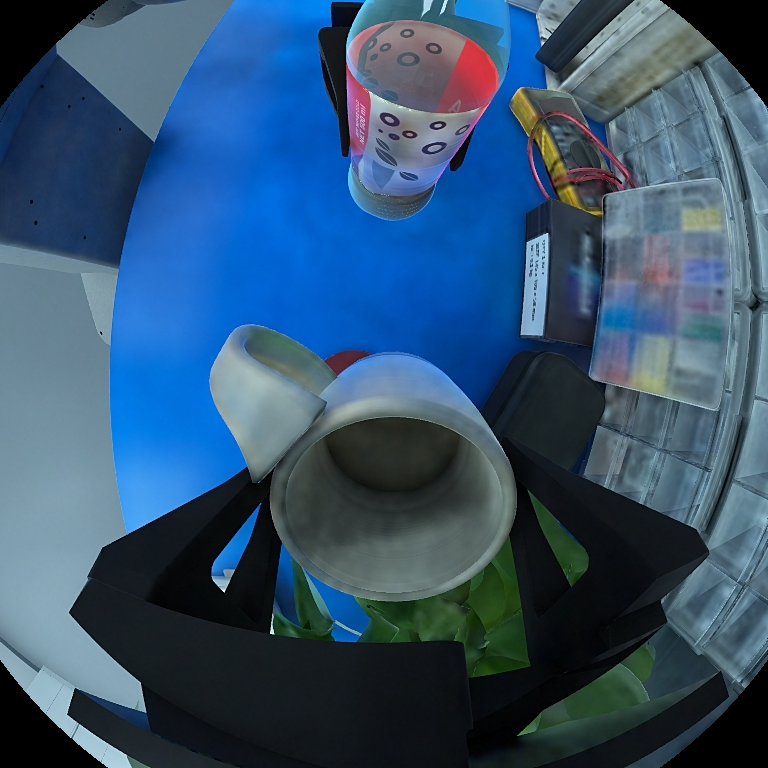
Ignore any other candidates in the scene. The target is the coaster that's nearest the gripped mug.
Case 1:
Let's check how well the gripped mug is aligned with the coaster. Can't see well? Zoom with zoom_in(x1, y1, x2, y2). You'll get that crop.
zoom_in(270, 200, 620, 550)
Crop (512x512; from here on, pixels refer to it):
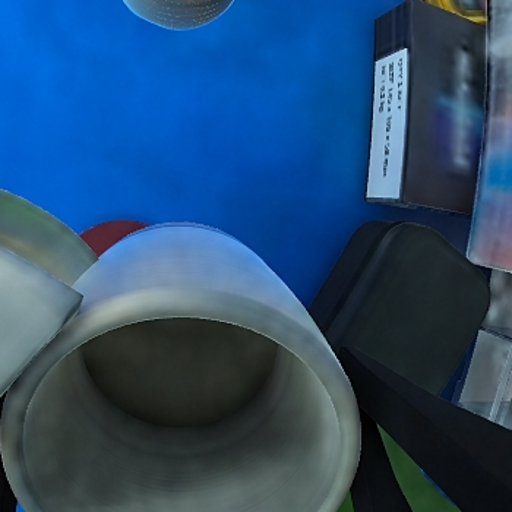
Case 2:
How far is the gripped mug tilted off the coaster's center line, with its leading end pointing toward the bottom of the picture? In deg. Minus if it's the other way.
-1
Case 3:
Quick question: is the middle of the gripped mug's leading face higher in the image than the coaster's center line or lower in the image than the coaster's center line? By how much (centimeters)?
0.98 cm higher
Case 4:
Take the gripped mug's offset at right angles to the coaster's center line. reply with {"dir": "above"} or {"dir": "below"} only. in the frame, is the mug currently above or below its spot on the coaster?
{"dir": "above"}
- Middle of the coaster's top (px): (122, 288)
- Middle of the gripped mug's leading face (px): (179, 324)
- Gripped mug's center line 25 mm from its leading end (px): (180, 345)
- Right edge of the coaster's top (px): (190, 287)
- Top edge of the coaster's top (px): (121, 219)
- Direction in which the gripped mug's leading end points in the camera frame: [0.00, -0.18, 0.98]
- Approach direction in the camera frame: [-0.10, -0.16, 0.98]
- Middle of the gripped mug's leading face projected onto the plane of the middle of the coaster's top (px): (155, 273)
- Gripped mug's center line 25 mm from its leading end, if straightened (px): (188, 343)
